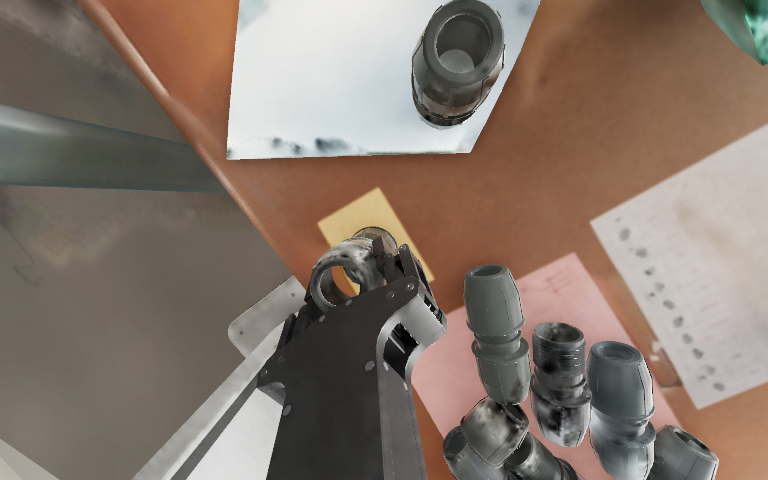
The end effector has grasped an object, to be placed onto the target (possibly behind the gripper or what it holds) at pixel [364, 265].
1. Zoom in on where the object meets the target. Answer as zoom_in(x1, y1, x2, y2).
zoom_in(310, 210, 440, 340)
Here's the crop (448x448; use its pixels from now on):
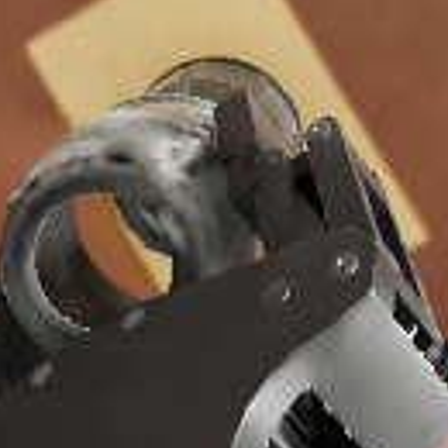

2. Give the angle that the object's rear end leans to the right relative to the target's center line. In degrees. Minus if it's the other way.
-3

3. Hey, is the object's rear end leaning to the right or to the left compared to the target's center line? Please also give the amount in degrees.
Left, 3°

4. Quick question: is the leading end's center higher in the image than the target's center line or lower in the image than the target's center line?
Higher

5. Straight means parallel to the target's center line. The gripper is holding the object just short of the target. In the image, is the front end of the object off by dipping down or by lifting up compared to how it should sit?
down

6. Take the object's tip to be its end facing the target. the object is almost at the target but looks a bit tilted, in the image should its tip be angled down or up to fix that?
its tip should be angled up.

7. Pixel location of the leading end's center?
(170, 208)

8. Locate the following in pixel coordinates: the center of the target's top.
(187, 190)

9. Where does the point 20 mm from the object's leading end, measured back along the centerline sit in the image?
(143, 230)

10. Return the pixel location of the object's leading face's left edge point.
(58, 203)

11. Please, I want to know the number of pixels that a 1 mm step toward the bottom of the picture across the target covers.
4.3

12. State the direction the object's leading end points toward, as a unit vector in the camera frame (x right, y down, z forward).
[0.16, -0.10, 0.98]

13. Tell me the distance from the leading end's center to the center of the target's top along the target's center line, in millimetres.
23.7 mm

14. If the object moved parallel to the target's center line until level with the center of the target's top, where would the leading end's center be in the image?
(190, 176)
